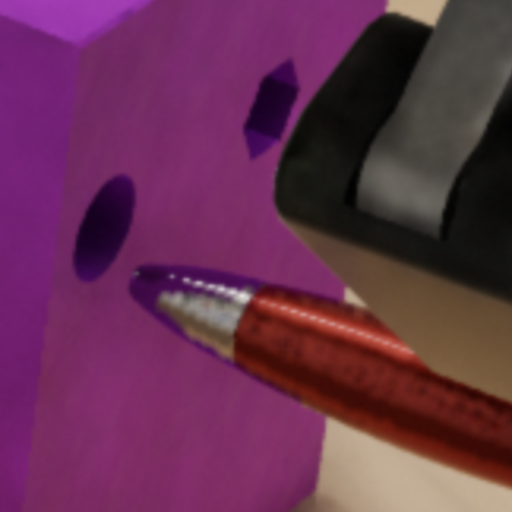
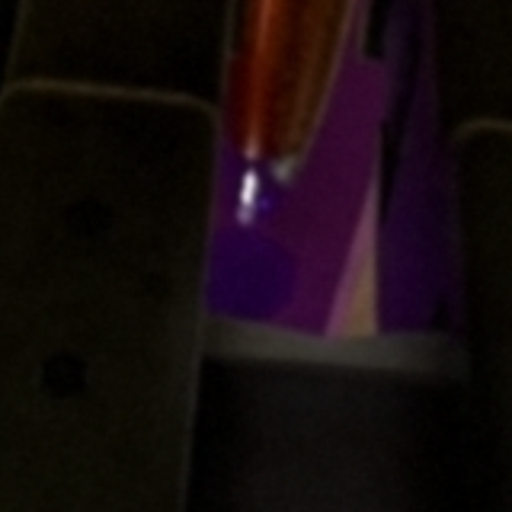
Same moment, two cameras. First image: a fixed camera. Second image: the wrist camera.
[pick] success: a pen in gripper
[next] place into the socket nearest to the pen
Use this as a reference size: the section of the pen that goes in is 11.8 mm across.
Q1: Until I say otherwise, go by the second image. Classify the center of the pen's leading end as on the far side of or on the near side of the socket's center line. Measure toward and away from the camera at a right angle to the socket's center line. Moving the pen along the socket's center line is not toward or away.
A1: Far side
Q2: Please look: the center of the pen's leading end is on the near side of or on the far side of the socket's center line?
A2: Far side
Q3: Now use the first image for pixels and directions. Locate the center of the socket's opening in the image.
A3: [104, 228]
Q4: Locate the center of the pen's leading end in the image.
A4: [135, 279]
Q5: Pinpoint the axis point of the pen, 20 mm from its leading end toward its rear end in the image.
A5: [294, 343]
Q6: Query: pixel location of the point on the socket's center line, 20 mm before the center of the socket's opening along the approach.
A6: [263, 293]
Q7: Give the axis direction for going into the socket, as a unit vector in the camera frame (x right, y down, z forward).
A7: [-0.84, -0.34, 0.42]
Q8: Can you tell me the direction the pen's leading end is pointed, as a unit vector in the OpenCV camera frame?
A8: [-0.84, -0.33, 0.43]
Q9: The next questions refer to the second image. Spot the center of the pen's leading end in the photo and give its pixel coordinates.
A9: [252, 215]
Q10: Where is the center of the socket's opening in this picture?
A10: [238, 274]
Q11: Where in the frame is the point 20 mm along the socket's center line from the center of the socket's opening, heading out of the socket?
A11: [256, 151]
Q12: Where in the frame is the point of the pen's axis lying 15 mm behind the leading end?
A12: [266, 122]
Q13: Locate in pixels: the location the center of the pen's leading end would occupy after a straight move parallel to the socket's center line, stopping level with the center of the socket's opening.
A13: [248, 241]
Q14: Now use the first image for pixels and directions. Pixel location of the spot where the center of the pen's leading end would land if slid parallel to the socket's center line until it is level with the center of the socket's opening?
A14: [100, 265]
